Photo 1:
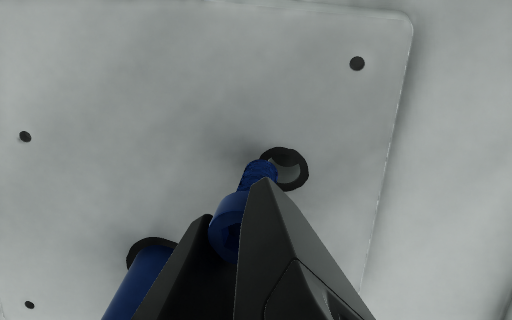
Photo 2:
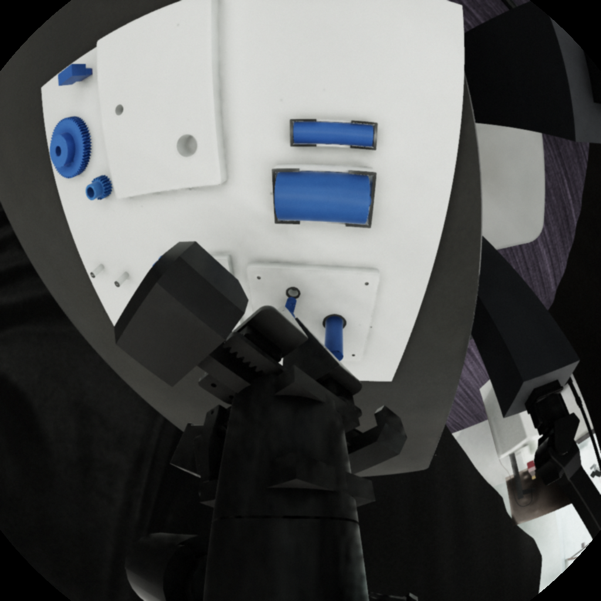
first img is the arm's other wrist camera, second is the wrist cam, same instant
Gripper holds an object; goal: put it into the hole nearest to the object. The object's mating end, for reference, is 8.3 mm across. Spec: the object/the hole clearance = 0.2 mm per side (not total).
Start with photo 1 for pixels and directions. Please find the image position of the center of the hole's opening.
(282, 169)

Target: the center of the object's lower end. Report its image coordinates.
(261, 173)

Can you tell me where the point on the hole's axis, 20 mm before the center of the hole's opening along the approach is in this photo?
(272, 213)

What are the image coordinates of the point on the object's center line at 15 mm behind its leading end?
(250, 204)

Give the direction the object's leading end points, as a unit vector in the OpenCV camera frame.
[0.16, -0.43, 0.89]

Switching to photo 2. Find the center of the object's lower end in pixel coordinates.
(291, 300)

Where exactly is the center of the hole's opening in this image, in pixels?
(293, 293)

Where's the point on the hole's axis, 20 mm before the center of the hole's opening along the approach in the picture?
(289, 307)

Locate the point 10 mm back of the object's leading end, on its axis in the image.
(289, 308)

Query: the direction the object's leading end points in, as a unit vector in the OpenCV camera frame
[0.15, -0.62, 0.77]

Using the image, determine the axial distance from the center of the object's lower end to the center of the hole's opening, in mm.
4.5 mm

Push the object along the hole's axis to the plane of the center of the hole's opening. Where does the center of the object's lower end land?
(292, 297)

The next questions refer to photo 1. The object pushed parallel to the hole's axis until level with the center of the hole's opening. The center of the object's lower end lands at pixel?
(263, 165)

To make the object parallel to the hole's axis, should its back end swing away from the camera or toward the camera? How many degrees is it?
Away, 2 degrees

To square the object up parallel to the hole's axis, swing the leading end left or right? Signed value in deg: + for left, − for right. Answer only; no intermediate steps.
1
